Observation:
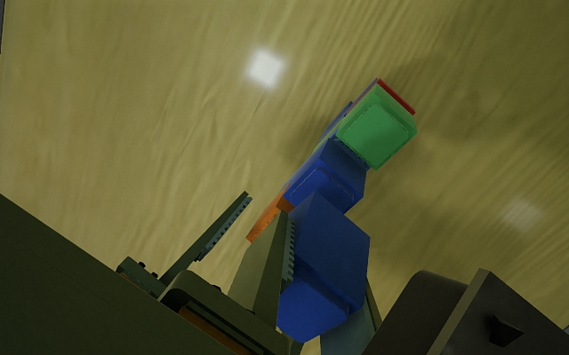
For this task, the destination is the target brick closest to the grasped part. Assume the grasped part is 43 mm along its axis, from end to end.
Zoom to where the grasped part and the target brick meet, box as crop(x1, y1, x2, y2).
crop(150, 90, 410, 350)
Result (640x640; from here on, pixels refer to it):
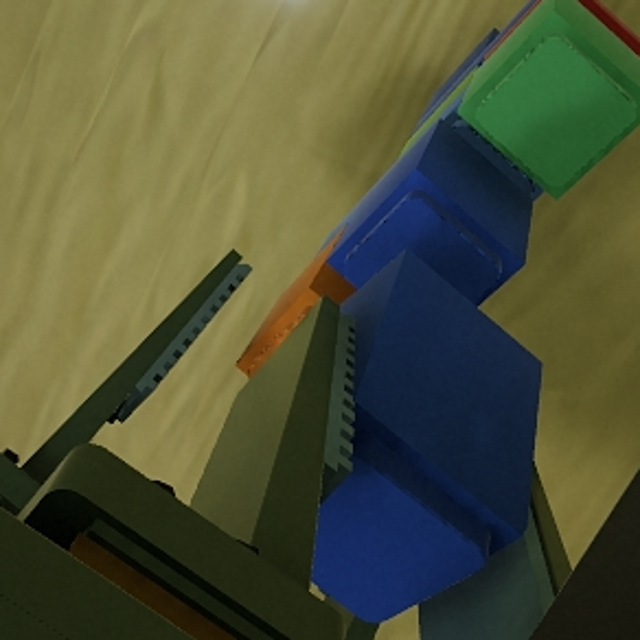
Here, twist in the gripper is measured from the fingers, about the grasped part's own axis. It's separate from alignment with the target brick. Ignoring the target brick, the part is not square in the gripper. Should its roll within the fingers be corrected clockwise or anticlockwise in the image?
Anticlockwise
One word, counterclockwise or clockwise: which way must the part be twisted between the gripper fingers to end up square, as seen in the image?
counterclockwise
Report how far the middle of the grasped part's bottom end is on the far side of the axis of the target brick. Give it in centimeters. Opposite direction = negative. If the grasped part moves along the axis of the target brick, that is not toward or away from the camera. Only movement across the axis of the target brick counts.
-0.38
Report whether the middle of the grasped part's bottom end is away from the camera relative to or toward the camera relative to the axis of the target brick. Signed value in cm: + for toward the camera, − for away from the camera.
0.38
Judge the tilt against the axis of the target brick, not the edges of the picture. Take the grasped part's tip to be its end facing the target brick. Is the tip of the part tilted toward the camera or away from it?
toward
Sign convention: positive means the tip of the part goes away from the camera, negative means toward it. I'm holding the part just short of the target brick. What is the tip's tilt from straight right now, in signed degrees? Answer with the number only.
-8
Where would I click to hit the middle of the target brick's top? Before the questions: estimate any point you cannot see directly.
[419, 272]
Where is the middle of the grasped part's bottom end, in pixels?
[414, 352]
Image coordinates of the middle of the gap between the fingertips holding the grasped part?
[383, 426]
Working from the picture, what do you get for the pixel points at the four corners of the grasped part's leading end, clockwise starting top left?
[295, 343], [406, 246], [543, 362], [421, 445]
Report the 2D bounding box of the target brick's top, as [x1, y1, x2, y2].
[334, 190, 508, 348]
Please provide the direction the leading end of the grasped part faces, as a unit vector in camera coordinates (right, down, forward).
[0.25, -0.51, 0.83]
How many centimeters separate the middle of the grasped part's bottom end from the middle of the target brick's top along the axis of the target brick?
3.78 cm
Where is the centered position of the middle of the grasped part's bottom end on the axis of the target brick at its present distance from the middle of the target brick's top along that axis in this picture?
[386, 361]
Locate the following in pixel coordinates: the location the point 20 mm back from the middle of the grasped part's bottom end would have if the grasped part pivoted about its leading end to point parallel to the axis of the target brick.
[394, 415]
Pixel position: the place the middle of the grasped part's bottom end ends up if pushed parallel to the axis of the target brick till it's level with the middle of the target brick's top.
[443, 264]
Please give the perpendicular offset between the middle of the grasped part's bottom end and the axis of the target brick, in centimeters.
0.58
